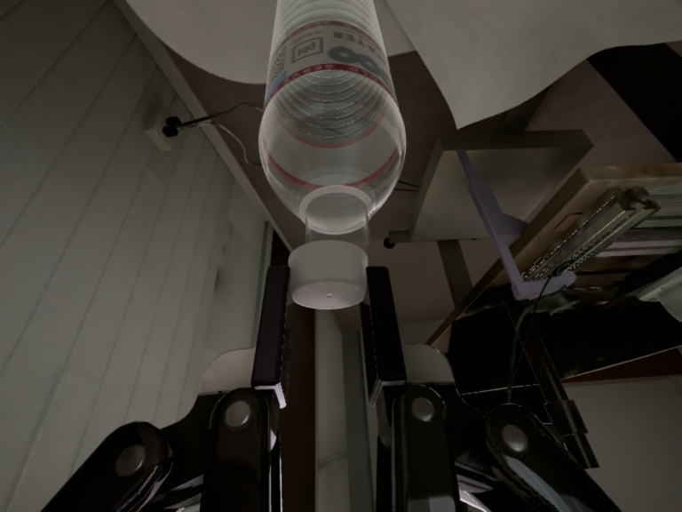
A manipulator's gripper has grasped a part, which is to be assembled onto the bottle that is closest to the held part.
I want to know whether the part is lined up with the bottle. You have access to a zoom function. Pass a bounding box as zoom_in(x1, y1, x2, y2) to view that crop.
zoom_in(250, 160, 430, 340)
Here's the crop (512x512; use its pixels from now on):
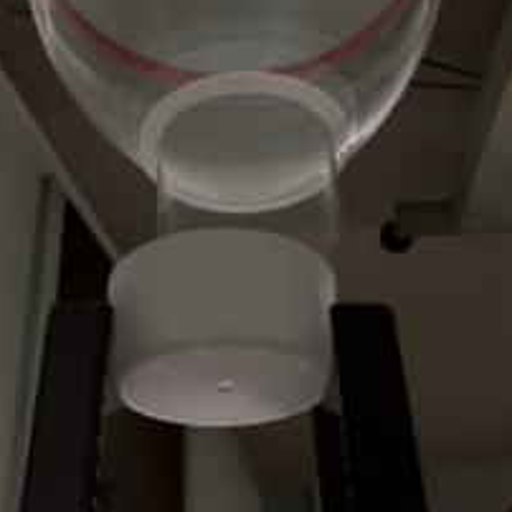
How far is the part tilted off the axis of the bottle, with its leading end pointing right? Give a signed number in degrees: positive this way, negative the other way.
+1
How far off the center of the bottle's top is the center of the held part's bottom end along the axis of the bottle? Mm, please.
21 mm
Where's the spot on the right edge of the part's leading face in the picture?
(334, 286)
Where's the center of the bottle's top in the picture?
(245, 154)
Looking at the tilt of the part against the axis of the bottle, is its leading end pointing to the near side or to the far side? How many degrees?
near side, 1°
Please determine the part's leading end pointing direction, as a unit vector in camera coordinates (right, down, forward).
[-0.04, -0.87, 0.50]
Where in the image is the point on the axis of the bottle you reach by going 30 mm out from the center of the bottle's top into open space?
(255, 355)
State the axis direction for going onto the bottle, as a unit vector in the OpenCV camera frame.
[-0.05, -0.86, 0.51]
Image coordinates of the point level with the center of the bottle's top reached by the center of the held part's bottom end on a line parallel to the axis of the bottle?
(218, 154)
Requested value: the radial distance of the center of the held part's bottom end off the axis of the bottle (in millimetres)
4 mm
